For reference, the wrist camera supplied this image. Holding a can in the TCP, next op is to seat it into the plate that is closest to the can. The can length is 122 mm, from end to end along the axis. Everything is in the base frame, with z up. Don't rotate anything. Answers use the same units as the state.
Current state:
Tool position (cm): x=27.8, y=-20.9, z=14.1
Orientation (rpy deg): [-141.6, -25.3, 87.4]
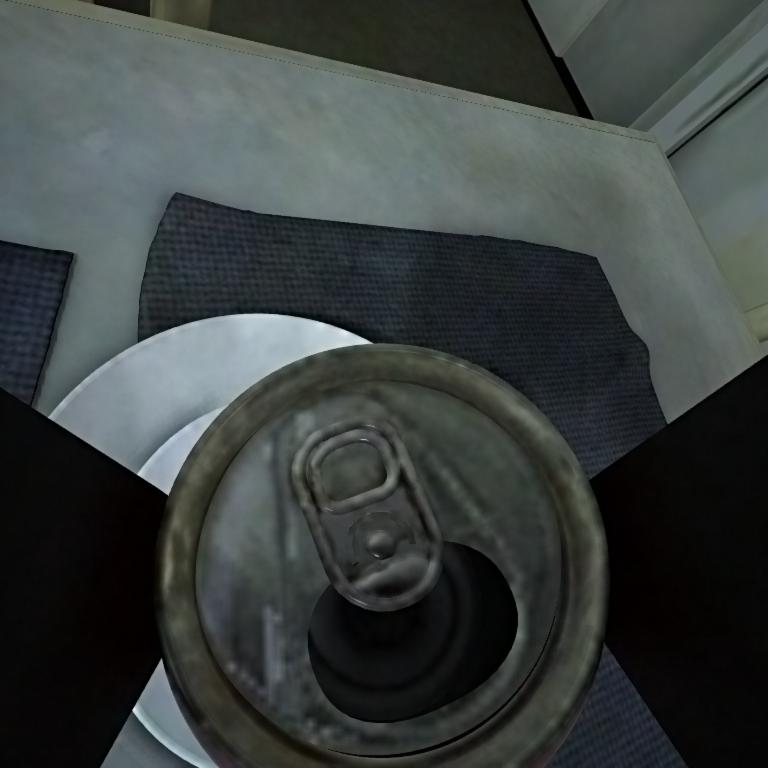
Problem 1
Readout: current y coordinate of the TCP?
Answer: -20.9
